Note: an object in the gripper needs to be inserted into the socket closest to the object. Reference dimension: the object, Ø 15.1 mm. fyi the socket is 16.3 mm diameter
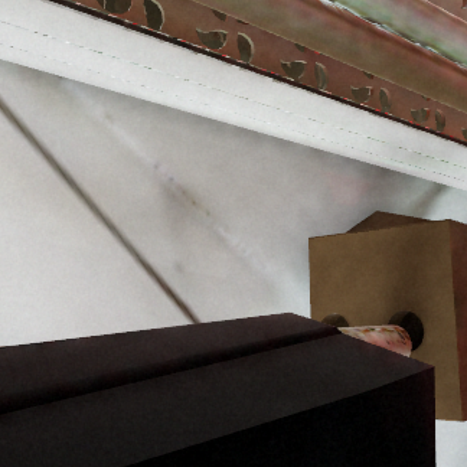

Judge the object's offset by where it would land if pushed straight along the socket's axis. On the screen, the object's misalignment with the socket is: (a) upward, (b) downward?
(b) downward

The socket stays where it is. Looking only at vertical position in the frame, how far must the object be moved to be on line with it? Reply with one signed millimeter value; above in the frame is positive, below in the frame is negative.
+4.7 mm
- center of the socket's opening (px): (405, 331)
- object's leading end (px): (394, 345)
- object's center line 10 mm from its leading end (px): (381, 346)
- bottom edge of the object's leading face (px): (396, 365)
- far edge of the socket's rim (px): (386, 333)
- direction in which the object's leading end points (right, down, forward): [0.54, 0.12, 0.83]
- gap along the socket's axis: 7.5 mm
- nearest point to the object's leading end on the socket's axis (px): (396, 332)
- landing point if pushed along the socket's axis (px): (403, 343)
